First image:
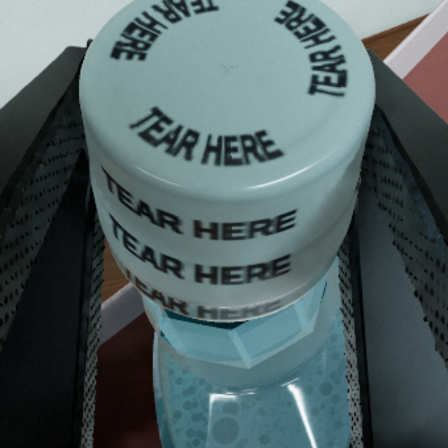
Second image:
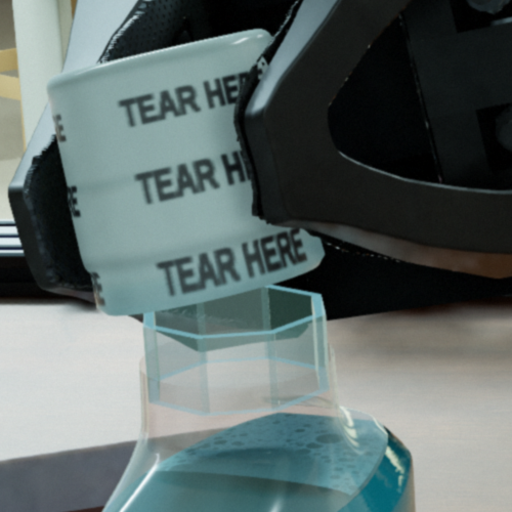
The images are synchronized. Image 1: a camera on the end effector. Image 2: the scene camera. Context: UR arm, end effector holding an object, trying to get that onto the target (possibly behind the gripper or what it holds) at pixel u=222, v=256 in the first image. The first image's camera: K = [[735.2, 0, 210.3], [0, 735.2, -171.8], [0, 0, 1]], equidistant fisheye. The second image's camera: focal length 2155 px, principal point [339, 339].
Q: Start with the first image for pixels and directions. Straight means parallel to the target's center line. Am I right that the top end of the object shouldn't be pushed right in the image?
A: Yes

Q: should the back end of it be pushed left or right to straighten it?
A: left

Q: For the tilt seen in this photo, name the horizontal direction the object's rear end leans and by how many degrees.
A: Right, 11°

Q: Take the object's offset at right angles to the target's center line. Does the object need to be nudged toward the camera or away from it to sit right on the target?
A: Toward it

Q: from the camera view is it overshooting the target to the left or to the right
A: to the right

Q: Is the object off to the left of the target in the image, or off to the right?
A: It's off to the right.

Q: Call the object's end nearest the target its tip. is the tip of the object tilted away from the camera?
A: yes
